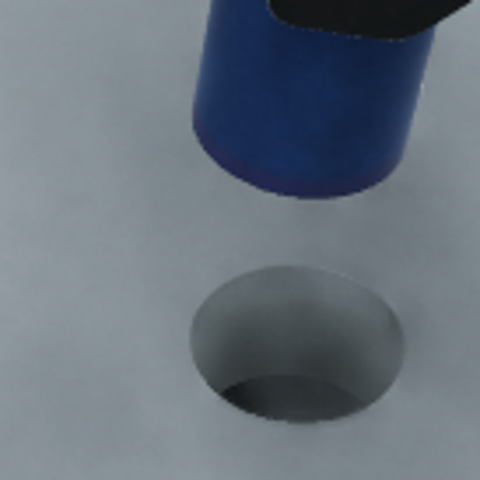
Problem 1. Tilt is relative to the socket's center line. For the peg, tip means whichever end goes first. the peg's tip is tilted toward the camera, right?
yes

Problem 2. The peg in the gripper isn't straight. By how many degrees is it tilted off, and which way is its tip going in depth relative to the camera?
2°, tip toward the camera

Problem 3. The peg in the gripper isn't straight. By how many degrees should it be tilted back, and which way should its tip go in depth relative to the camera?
2°, tip away from the camera

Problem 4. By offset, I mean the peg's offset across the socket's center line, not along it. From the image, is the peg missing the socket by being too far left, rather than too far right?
Yes

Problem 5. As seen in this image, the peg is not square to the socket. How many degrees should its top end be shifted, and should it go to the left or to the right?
6 degrees, to the left

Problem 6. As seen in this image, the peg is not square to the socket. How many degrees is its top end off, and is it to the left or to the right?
6 degrees, to the right

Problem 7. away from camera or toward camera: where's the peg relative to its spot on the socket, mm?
away from camera, 1 mm
